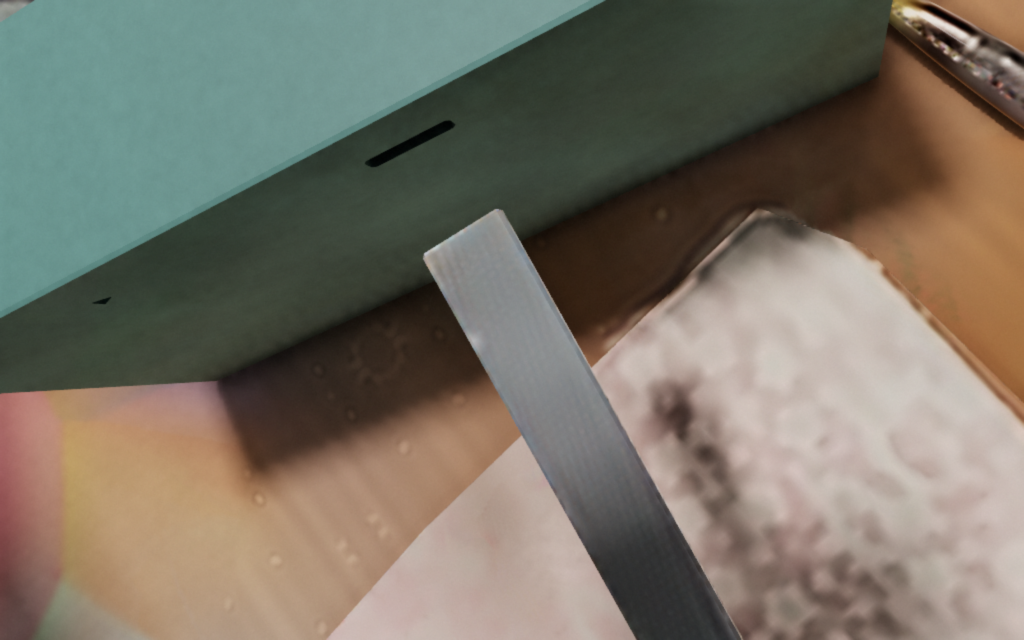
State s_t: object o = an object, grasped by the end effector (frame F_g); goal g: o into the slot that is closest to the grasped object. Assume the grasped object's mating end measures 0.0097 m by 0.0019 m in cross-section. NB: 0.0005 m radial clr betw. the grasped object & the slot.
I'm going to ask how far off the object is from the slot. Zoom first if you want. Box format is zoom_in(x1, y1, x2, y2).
zoom_in(210, 10, 820, 620)
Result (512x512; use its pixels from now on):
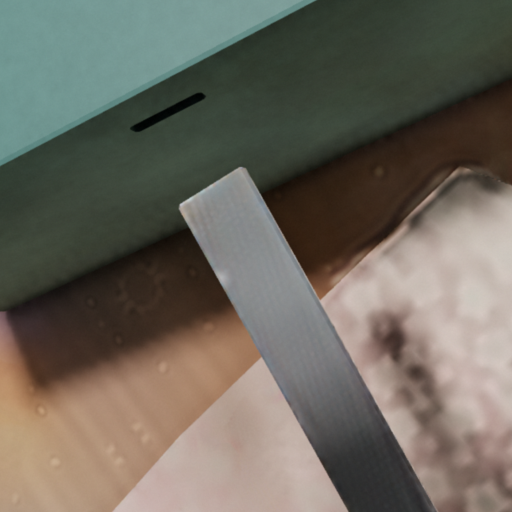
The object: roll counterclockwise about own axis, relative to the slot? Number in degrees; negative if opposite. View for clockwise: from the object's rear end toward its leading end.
-1
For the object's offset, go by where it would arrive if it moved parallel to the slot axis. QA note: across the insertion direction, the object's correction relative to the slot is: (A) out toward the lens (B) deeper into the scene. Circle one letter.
B
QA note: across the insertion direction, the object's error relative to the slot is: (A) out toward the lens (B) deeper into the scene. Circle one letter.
A
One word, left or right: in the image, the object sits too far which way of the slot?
right
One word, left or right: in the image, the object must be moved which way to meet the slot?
left
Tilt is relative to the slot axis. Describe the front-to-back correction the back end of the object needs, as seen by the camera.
Leaning toward the camera
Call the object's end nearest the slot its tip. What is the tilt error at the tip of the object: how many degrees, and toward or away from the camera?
8° toward the camera
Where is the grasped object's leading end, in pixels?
(210, 185)
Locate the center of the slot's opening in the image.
(167, 112)
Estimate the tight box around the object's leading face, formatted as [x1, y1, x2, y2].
[175, 165, 245, 205]
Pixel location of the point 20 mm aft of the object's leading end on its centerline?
(291, 329)
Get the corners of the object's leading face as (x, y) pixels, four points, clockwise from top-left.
(175, 205), (241, 165), (245, 165), (179, 204)
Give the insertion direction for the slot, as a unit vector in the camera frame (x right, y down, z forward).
[-0.36, -0.92, 0.14]
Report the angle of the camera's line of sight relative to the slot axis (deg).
70
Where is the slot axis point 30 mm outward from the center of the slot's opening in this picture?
(251, 333)
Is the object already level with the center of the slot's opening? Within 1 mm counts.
no
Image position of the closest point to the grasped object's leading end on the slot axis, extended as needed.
(199, 196)
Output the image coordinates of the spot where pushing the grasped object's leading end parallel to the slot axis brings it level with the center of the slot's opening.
(176, 98)
